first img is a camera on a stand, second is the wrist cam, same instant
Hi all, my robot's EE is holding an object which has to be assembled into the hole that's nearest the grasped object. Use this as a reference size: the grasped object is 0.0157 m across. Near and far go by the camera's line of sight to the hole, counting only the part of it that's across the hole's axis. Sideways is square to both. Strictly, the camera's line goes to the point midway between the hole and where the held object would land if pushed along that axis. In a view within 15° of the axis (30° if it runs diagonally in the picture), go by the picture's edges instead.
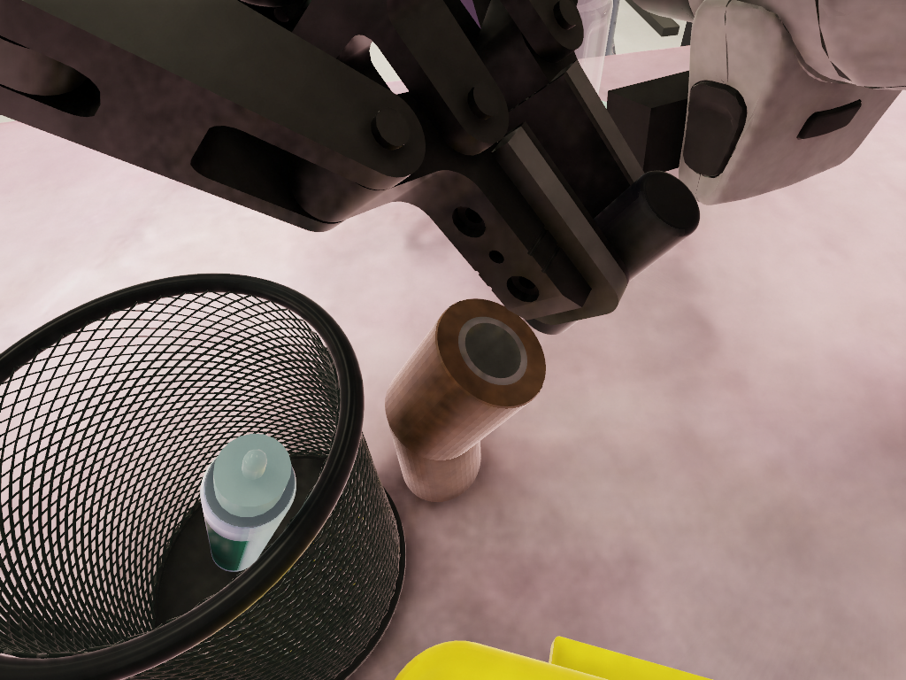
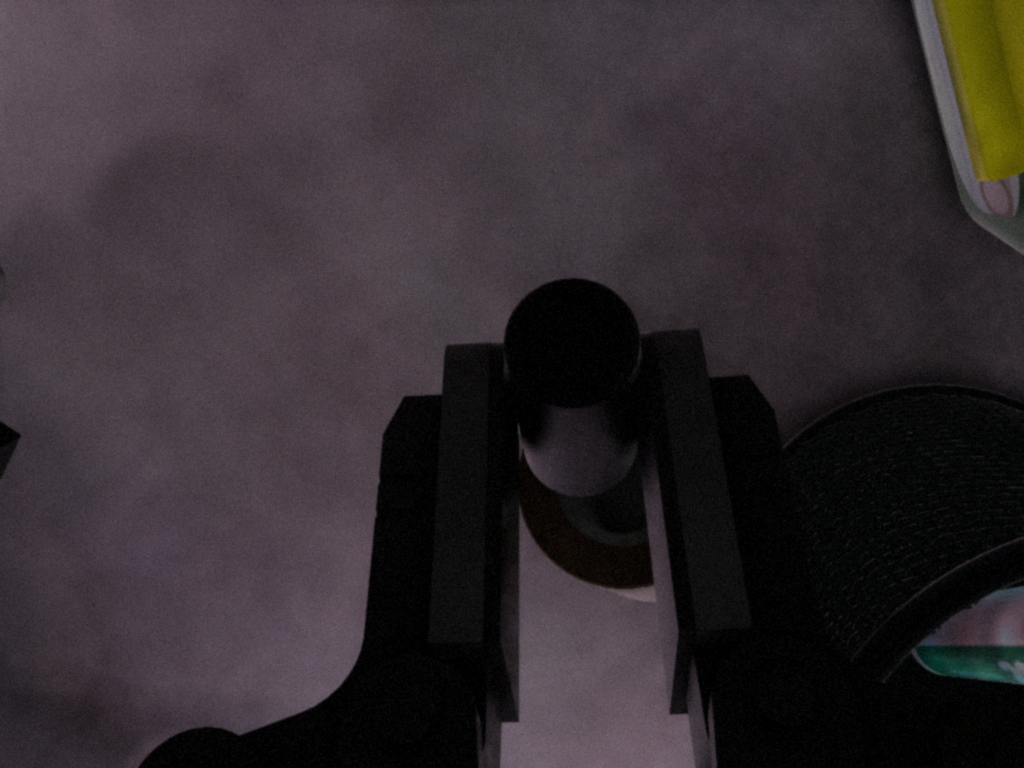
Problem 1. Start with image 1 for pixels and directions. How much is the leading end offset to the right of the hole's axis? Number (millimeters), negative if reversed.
1.4

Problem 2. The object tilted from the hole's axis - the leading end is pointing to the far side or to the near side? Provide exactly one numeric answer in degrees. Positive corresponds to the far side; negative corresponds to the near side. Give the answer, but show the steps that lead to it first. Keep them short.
Leading end at (545, 305)
30 mm back along its center line: (623, 240)
If it were straight, that would be at (626, 224)
The difference has a component of 12.4 px to the near side
At about 2.63 px/mm, that's 12.4 / 2.63 = 4.7 mm
Its tail end leans asin(4.7 / 30) = 9° that way, so its leading end points to the far side
So: 9

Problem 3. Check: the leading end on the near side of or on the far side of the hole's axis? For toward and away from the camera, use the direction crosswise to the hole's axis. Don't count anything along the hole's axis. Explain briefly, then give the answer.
Image 1: leading end at (545, 305), hole at (493, 349)
Image 2: leading end at (580, 441), hole at (621, 477)
Let g be the gap along the axis, d the offset away from image 1's camera, and s the offset to the right in image 1
s ≈ 1.4 mm
In image 1 it looks 16.6 mm out along the axis: 0.68 g + 0.74 d - 0.01 s = 16.6
In image 2 it looks -0.8 mm across the axis (right is positive): -0.66 d + 0.75 s = -0.8
Solving: g = 21.4 mm, d = 2.8 mm
So: far side
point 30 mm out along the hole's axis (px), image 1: (555, 286)
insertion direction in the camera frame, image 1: [-0.42, 0.50, 0.76]
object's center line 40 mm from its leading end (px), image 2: (572, 349)
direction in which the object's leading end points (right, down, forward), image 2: [0.08, 0.28, 0.96]
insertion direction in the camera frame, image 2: [0.24, 0.24, 0.94]
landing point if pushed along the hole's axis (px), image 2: (605, 467)
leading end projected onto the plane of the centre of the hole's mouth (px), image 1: (502, 348)

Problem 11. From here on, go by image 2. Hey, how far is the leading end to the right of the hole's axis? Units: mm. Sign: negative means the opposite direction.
-2.6

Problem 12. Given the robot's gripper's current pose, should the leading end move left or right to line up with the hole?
right
